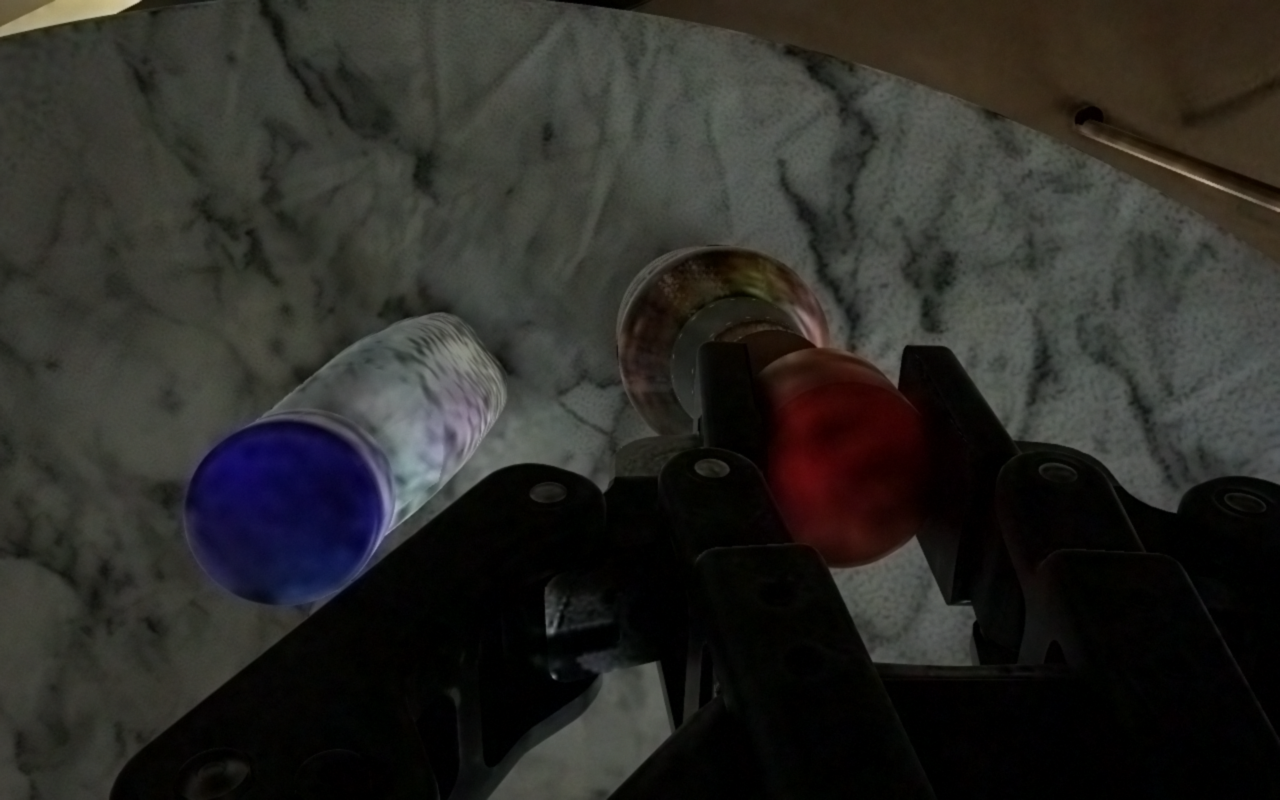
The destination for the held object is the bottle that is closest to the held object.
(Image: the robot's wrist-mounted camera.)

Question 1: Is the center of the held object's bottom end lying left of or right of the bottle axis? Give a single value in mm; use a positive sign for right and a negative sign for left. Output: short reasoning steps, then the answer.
Leading end at (817, 432), bottle at (772, 395)
Gap along the axis ≈ 14.6 mm
Pushed straight on, it lands at (801, 418)
Its miss has a component of 30.0 px right
Scale that way ≈ 6.21 px/mm
Offset = 30.0 / 6.21 = 4.8 mm
Answer: 4.8
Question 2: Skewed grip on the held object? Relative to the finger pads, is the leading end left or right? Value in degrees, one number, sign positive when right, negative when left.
-1
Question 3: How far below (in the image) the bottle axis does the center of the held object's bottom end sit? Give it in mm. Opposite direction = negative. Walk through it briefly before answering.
Leading end at (817, 432), bottle at (772, 395)
Gap along the axis ≈ 14.6 mm
Pushed straight on, it lands at (801, 418)
Its miss has a component of 22.8 px down in the image
Scale that way ≈ 6.17 px/mm
Offset = 22.8 / 6.17 = 3.7 mm
Answer: 3.7
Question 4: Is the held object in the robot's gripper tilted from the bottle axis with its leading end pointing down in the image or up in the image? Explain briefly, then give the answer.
Leading end at (817, 432)
20 mm back along its center line: (845, 472)
If it were straight, that would be at (845, 456)
The difference has a component of 16.0 px down in the image
At about 7.53 px/mm, that's 16.0 / 7.53 = 2.1 mm
Its rear end leans asin(2.1 / 20) = 6° that way, so its leading end points up in the image
Answer: up
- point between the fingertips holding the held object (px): (814, 398)
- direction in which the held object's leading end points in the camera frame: [-0.03, -0.23, 0.97]
